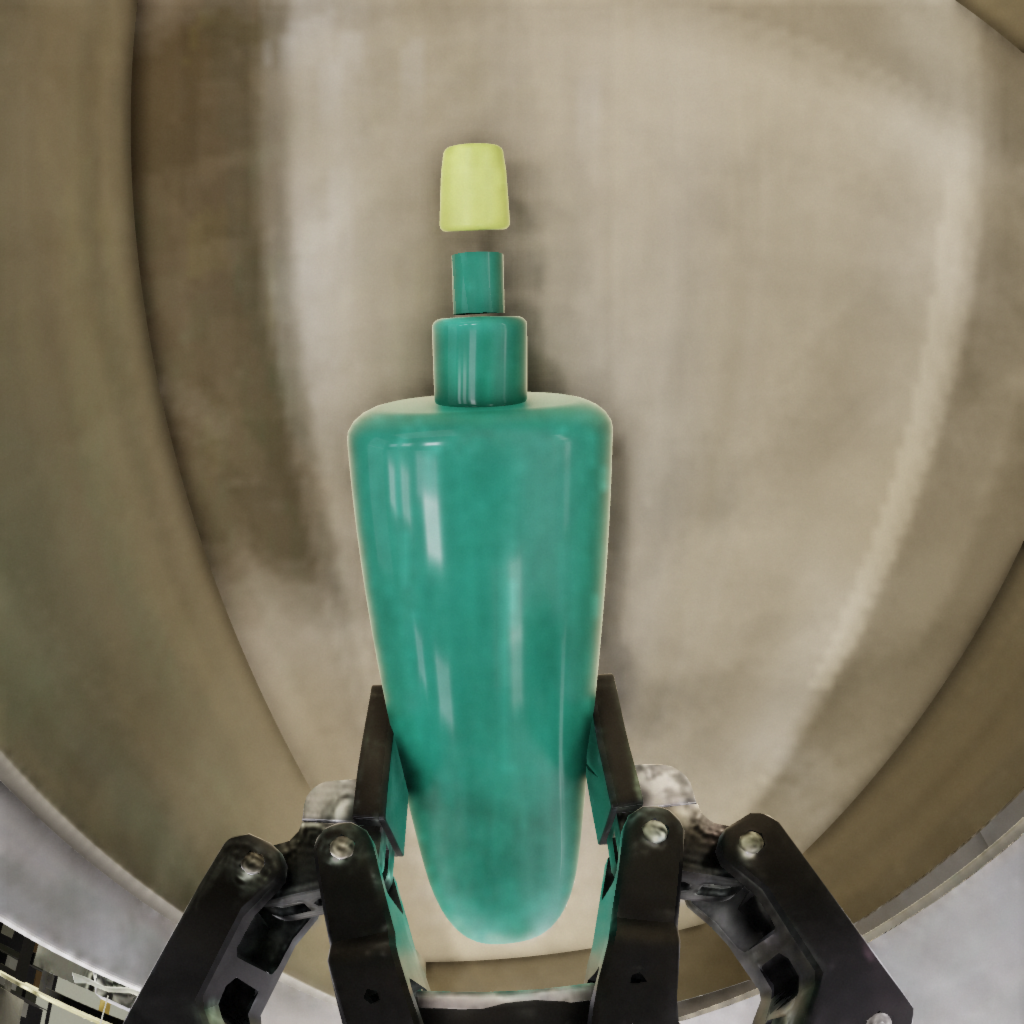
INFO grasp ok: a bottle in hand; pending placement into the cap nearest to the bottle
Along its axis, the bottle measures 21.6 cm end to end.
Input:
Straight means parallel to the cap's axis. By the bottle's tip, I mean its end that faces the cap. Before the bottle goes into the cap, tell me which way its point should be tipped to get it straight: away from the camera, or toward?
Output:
Toward

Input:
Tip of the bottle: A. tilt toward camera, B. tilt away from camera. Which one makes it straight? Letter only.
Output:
A

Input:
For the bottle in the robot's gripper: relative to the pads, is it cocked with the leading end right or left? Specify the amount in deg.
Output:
0 deg

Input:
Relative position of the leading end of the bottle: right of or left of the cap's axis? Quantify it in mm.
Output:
right, 0.3 mm
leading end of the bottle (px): [477, 254]
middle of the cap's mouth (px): [475, 230]
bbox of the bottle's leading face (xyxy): [451, 251, 503, 258]
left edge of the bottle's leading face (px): [451, 255]
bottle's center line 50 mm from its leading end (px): [485, 533]
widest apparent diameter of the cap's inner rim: 57 px
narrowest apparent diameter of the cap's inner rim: 1 px
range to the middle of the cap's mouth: 9.2 cm
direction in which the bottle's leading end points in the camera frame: [-0.02, -0.94, -0.35]
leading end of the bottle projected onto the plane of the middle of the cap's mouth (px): [476, 230]
